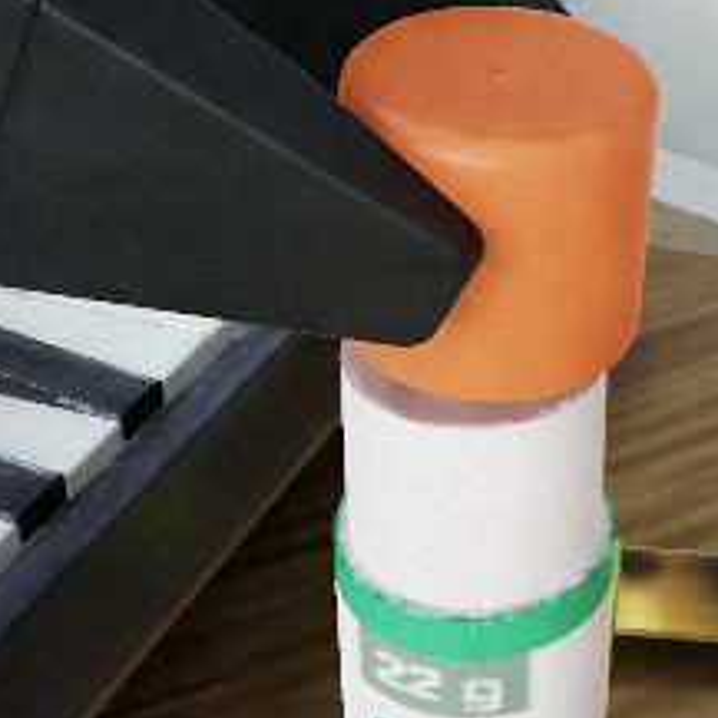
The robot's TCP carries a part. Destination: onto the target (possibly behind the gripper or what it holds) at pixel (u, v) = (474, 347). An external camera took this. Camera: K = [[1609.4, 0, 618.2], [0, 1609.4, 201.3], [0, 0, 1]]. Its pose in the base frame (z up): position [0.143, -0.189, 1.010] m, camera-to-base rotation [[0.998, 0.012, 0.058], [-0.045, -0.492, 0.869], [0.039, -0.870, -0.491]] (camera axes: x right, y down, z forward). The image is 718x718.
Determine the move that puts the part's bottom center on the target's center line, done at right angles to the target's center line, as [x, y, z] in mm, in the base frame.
[-1.3, -2.1, 0.0]

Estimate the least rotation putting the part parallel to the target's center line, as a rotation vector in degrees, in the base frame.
[-2, -2, 0]

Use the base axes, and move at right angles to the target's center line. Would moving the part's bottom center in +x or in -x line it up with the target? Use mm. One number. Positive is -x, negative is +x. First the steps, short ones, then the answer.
Move right ≈ -1.3 mm, along [1.00, 0.03, 0.00]
Move away from the camera ≈ -2.1 mm, along [-0.03, 1.00, 0.00]
x: -1.3 × 1.0 + -2.1 × -0.03 = -1.2 mm
Answer: 1.2

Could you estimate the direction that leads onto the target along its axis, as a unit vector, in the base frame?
[0.00, 0.00, -1.00]

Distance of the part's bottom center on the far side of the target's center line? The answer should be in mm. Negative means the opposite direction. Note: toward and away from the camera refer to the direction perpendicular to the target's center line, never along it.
2.1

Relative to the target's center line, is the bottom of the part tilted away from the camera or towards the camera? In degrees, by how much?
away, 2°
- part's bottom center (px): (490, 308)
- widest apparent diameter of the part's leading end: 300 px
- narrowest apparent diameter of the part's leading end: 175 px
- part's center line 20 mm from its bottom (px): (500, 105)
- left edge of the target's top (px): (339, 349)
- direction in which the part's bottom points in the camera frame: [-0.08, 0.85, 0.52]
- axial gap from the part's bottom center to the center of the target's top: 2.6 mm
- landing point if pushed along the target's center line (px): (490, 333)
